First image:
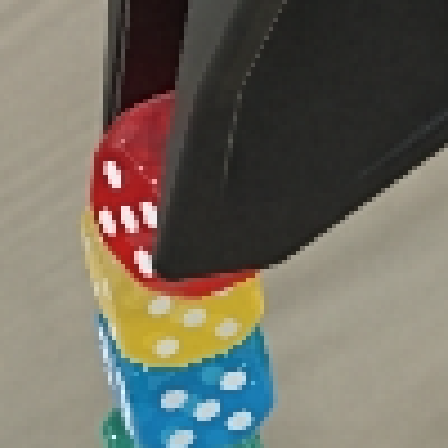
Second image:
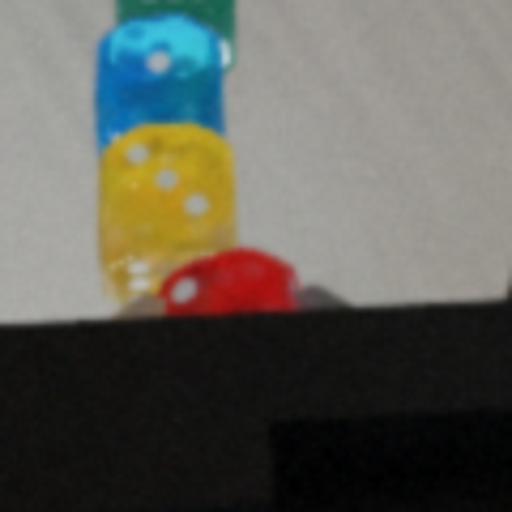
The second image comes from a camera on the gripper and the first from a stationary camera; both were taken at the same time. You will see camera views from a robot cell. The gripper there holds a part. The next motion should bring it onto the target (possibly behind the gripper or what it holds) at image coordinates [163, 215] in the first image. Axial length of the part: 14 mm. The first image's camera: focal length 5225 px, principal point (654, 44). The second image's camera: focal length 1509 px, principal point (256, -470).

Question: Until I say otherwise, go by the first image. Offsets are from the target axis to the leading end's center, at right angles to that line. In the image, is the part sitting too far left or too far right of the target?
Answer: Right
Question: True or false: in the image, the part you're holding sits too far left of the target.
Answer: False
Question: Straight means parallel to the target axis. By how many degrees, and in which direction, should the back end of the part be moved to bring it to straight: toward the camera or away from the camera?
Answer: 3.1°, toward the camera
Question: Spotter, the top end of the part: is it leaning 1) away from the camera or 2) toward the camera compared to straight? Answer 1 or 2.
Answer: 1
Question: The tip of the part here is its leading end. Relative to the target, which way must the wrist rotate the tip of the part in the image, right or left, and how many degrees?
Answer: Right, 12.1 degrees
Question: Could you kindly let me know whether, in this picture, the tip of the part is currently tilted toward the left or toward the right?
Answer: The tip is tilted toward the left.
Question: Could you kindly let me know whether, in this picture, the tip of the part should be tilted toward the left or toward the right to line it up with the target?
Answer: The tip should be tilted toward the right.
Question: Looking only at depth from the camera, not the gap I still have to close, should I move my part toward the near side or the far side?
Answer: Toward the far side.
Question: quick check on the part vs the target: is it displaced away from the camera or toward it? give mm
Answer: toward the camera, 6.3 mm
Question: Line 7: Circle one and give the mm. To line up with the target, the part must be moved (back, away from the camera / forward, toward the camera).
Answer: Back, away from the camera, 6.3 mm
